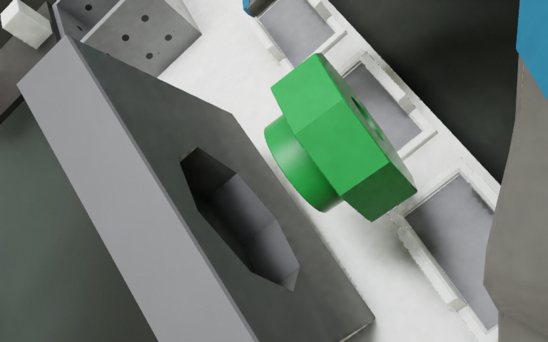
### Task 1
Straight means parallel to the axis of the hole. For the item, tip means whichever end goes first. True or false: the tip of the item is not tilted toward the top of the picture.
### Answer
False

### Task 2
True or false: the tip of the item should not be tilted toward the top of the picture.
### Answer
True

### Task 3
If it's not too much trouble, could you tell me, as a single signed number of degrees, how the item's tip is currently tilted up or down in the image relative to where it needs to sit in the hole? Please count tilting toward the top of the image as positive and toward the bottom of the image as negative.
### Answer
+4°

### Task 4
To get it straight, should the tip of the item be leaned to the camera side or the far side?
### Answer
Lean it 2° to the camera side.

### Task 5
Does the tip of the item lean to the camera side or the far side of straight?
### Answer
It leans to the far side, by 2°.
